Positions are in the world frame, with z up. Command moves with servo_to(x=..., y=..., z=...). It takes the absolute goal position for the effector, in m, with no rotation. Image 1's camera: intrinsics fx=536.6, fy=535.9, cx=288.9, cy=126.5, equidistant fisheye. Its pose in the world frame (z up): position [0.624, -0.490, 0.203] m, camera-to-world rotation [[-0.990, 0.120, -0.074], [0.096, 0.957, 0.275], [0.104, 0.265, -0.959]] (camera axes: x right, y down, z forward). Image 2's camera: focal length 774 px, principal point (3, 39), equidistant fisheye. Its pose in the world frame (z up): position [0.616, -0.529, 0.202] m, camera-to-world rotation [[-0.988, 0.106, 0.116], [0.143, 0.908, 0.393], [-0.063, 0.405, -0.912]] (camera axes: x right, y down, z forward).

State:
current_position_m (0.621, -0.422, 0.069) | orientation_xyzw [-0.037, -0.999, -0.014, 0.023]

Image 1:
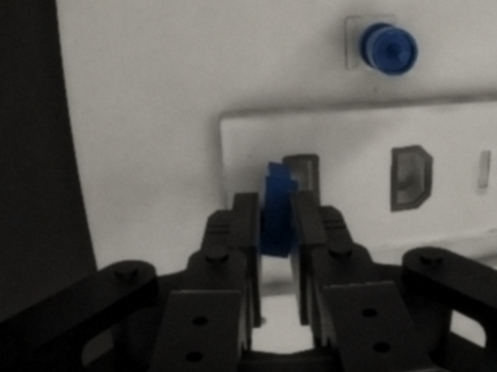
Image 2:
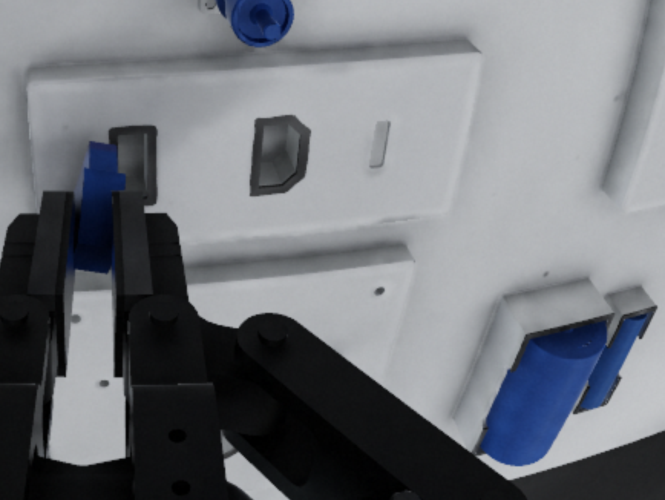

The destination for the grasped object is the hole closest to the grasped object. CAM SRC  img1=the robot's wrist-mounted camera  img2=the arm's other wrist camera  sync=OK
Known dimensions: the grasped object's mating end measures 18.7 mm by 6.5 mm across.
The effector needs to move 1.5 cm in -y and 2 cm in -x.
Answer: servo_to(x=0.601, y=-0.437, z=0.069)
